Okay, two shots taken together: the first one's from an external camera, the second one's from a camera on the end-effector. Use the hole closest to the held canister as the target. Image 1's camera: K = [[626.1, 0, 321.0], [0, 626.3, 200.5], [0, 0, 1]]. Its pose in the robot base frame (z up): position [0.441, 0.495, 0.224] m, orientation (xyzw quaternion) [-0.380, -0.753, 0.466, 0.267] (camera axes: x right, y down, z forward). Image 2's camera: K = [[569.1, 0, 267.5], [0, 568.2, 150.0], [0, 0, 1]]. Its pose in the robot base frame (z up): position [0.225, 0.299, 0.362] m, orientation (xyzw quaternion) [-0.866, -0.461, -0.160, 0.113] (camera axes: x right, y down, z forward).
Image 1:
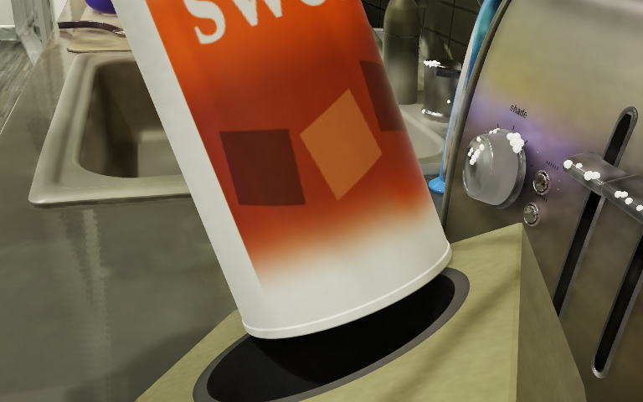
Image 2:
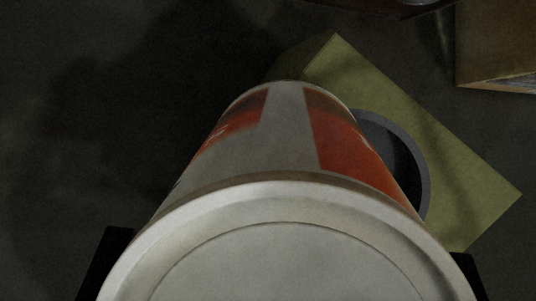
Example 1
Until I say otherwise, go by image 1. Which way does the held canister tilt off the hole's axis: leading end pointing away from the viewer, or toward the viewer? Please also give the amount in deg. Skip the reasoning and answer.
1.4° away
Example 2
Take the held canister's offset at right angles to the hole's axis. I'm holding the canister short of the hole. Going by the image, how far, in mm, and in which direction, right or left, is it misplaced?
11 mm, right
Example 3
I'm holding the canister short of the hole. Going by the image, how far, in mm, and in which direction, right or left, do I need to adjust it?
11 mm, left
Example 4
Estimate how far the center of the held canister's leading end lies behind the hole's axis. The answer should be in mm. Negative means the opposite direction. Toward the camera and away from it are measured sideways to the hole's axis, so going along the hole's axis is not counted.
33
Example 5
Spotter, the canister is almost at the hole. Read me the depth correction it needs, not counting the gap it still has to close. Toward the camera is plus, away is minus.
+33 mm
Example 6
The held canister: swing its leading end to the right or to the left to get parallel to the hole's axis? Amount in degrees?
1.5° right
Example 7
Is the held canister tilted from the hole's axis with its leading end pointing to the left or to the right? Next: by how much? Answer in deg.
1.5° left
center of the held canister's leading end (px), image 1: (347, 285)
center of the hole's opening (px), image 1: (329, 329)
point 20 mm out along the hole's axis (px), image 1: (303, 268)
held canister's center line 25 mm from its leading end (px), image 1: (321, 219)
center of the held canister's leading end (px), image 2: (286, 156)
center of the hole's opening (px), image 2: (343, 192)
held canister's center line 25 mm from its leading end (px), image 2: (286, 169)
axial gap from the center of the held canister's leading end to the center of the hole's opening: 2 mm
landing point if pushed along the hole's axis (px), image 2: (287, 155)
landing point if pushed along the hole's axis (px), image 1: (349, 290)
